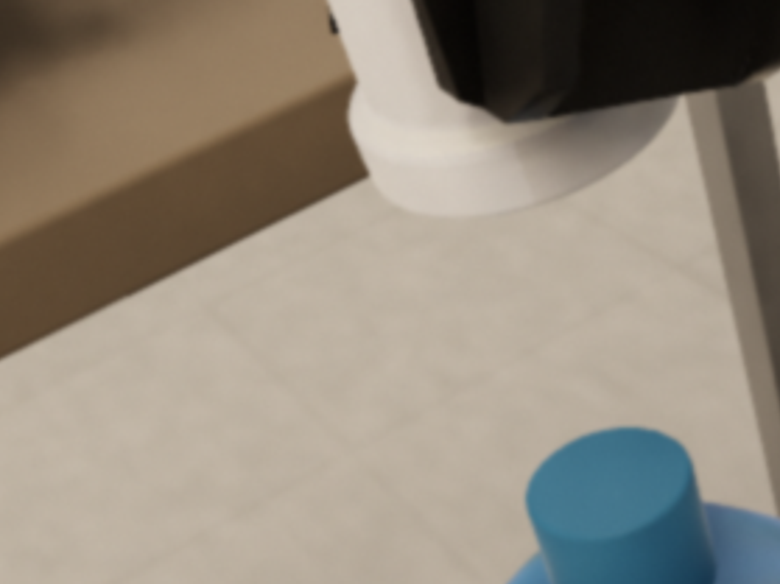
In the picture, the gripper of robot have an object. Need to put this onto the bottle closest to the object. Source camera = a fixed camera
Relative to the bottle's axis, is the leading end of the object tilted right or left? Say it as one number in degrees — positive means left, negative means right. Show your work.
Leading end at (526, 123)
10 mm back along its center line: (485, 12)
If it were straight, that would be at (493, 6)
The difference has a component of 9.4 px left
At about 13.4 px/mm, that's 9.4 / 13.4 = 0.7 mm
Its top leans asin(0.7 / 10) = 4° that way, so its leading end points right
=> -4
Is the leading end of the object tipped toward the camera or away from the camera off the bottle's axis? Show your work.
If it were straight, the object would be seen about 65° from end-on
It's seen about 61° from end-on
Its top leans 65 - 61 = 4° toward the camera, so its leading end points away from the camera
=> Away
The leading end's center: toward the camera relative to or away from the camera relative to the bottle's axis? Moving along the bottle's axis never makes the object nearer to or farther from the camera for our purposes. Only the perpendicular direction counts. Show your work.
Leading end at (526, 123), bottle at (607, 478)
Gap along the axis ≈ 35.4 mm
Pushed straight on, it lands at (625, 468)
Its miss has a component of 5.2 px away from the camera
Scale that way ≈ 6.85 px/mm
Offset = 5.2 / 6.85 = 0.8 mm
=> Away
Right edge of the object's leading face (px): (680, 68)
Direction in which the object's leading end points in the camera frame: [0.28, 0.75, 0.60]
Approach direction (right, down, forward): [0.22, 0.80, 0.55]
